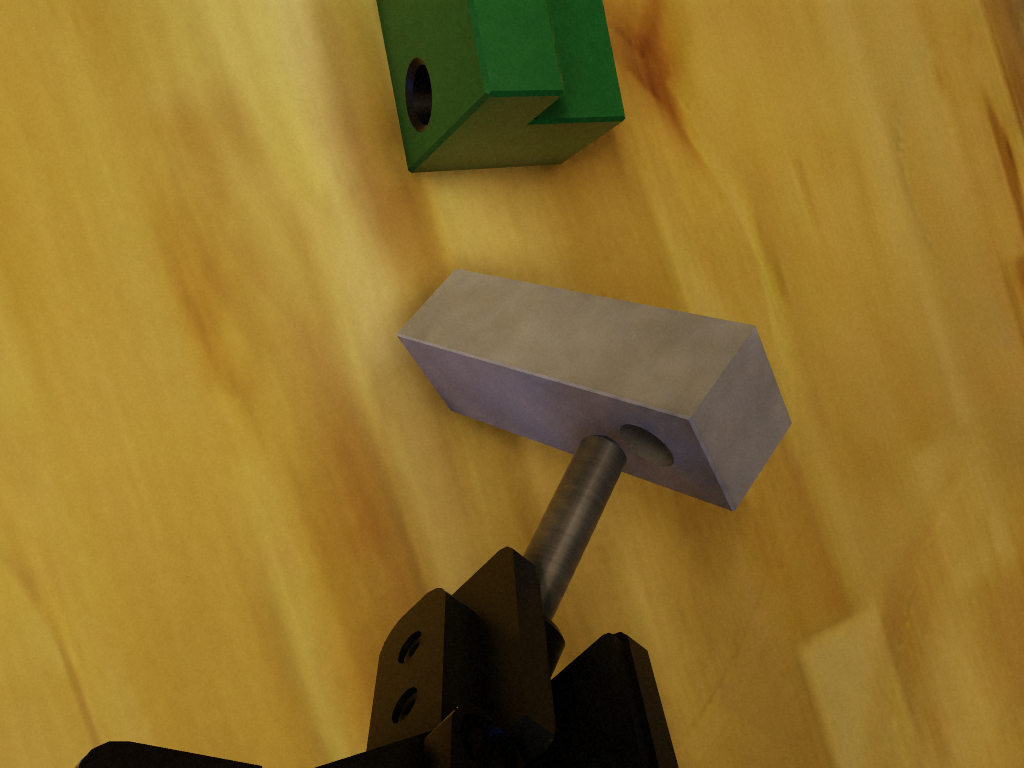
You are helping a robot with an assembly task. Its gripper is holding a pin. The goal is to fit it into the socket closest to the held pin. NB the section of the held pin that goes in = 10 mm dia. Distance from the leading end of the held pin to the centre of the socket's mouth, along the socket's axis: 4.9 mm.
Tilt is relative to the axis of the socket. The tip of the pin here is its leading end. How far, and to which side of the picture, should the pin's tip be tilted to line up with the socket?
9° to the right

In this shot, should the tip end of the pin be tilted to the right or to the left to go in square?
It should be tilted to the right.

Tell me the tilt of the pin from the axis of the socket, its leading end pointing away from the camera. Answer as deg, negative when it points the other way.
+8

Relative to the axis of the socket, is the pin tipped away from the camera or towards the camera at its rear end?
Towards

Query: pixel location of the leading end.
x=606, y=445

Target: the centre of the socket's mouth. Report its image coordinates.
x=646, y=445

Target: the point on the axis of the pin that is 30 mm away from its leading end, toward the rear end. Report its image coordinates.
x=544, y=571

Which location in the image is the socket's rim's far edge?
x=638, y=455

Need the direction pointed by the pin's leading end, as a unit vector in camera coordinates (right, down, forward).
[0.43, -0.74, 0.51]

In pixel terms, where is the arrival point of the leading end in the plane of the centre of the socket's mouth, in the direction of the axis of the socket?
x=619, y=427
